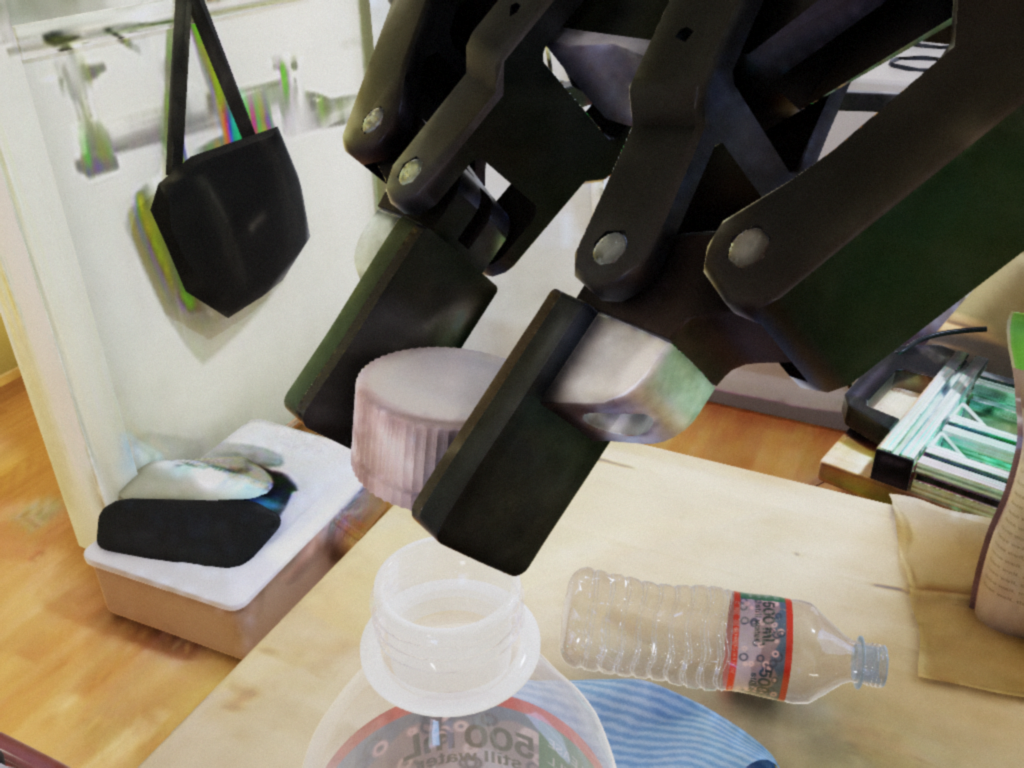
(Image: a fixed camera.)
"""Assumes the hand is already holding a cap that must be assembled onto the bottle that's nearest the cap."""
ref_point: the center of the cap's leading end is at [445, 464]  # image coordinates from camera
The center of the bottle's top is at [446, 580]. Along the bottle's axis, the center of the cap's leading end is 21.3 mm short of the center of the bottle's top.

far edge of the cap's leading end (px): [441, 420]
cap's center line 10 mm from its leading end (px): [449, 409]
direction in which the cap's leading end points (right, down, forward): [-0.10, 0.90, 0.43]
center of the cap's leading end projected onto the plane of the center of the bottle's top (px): [452, 565]
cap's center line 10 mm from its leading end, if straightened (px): [441, 411]

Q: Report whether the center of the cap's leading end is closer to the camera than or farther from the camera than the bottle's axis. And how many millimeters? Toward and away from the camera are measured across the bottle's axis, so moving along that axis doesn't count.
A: 4 mm farther

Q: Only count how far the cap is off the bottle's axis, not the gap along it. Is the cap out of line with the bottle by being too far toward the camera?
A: No

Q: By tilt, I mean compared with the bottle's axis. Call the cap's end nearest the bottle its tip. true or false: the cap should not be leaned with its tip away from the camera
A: false

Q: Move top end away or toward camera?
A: toward

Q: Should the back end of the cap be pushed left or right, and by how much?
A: Left, 7°

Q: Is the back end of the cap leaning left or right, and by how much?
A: Right, 7°
